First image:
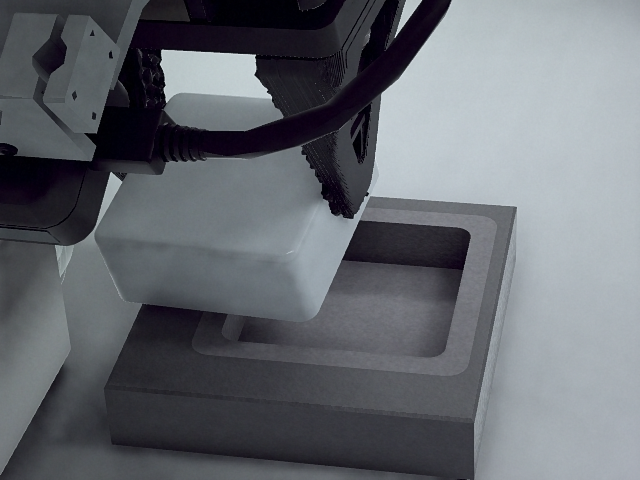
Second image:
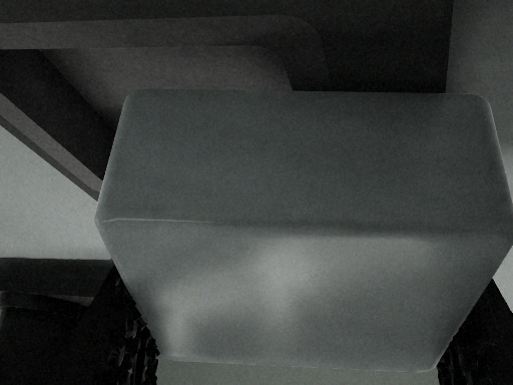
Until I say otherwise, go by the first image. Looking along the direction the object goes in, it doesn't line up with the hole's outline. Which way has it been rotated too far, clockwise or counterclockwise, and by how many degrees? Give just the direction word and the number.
clockwise 10.1
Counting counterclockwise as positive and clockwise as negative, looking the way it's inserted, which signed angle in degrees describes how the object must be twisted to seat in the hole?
10.1°
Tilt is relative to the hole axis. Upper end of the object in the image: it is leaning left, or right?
left
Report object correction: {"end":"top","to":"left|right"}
{"end":"top","to":"right"}
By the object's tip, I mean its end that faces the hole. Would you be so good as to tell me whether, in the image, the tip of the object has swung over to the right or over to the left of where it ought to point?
It has swung 11.0° over to the right.
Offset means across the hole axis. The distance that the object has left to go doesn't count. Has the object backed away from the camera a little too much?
Yes
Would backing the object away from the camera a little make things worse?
Yes
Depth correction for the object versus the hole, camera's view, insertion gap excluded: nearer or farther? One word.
nearer
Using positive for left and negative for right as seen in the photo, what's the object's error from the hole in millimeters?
+26.4 mm
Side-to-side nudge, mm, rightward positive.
26.4 mm
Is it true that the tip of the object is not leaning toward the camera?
Yes
